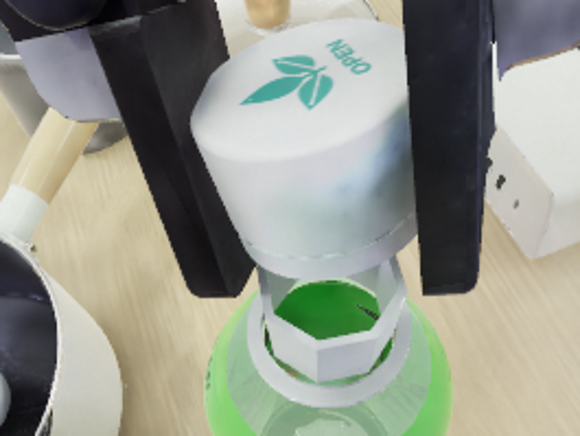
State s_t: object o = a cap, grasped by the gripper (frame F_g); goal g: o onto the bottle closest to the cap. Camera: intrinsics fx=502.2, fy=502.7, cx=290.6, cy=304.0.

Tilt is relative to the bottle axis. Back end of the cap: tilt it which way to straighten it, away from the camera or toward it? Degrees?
Toward the camera, 12°
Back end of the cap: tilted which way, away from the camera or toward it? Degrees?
Away from the camera, 12°
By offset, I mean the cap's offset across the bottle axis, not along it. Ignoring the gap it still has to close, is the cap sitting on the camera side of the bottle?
No
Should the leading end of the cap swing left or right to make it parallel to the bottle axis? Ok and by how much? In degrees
left, 13 deg
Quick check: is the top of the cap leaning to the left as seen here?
Yes.
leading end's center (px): (333, 206)
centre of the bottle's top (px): (330, 279)
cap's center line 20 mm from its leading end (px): (300, 83)
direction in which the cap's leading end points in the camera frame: [0.26, 0.60, 0.76]
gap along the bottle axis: 8.3 mm
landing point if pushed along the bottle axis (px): (332, 236)
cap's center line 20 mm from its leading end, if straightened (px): (336, 101)
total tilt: 17 deg
